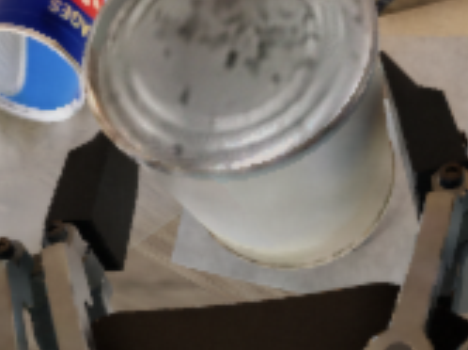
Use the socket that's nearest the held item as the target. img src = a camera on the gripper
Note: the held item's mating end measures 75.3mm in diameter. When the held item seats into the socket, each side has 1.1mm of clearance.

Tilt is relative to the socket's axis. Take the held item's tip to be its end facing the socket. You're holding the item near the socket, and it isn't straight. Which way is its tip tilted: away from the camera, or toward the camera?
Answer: away
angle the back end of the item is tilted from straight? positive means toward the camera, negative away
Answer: +7°
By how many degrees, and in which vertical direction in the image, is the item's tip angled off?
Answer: 14° down
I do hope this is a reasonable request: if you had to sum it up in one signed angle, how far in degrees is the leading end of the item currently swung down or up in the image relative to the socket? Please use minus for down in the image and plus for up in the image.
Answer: -14°
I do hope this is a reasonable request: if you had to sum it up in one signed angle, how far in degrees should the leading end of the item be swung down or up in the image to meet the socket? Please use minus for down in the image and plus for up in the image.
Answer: +14°
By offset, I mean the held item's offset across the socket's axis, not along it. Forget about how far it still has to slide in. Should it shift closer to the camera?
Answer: No
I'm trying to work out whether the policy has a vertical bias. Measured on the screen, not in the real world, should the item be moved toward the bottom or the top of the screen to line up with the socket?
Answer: Top
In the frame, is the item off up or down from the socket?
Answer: down
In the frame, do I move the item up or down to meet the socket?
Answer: up
